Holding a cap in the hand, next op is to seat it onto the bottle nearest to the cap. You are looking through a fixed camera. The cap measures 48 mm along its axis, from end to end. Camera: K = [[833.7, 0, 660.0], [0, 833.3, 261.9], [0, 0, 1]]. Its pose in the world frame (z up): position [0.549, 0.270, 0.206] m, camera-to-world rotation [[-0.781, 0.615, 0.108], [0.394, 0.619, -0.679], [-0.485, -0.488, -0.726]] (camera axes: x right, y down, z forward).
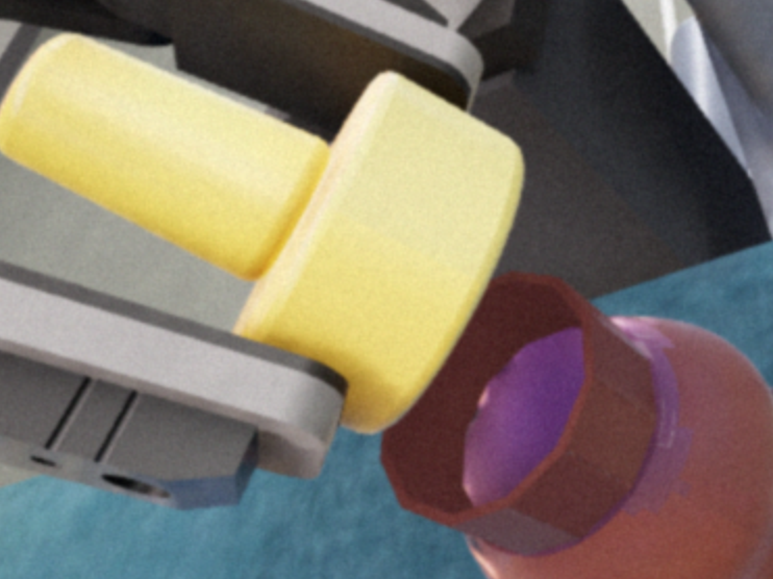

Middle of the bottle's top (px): [481, 388]
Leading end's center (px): [445, 286]
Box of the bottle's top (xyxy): [379, 272, 594, 523]
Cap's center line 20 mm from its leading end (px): [292, 213]
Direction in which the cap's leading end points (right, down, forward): [0.80, 0.44, 0.41]
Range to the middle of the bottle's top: 11.2 cm
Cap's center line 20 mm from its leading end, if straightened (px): [323, 201]

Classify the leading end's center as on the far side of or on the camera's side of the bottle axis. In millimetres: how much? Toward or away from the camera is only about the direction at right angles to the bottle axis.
5.3 mm to the far side

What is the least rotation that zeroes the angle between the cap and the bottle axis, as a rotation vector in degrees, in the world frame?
[-18, -18, 0]

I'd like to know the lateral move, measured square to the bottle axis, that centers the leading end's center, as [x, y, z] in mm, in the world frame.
[5.2, 8.5, 0.0]

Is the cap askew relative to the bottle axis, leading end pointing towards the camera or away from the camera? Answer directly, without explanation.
Towards

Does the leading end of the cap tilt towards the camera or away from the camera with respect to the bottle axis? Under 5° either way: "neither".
Towards

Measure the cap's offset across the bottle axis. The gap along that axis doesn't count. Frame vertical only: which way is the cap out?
Toward the top

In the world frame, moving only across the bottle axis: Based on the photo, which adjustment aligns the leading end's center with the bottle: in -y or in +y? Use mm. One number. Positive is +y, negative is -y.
8.5

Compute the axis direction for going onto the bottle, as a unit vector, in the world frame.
[0.00, 0.00, -1.00]

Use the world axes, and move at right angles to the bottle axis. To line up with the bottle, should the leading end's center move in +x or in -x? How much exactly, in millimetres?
5.2 mm +x
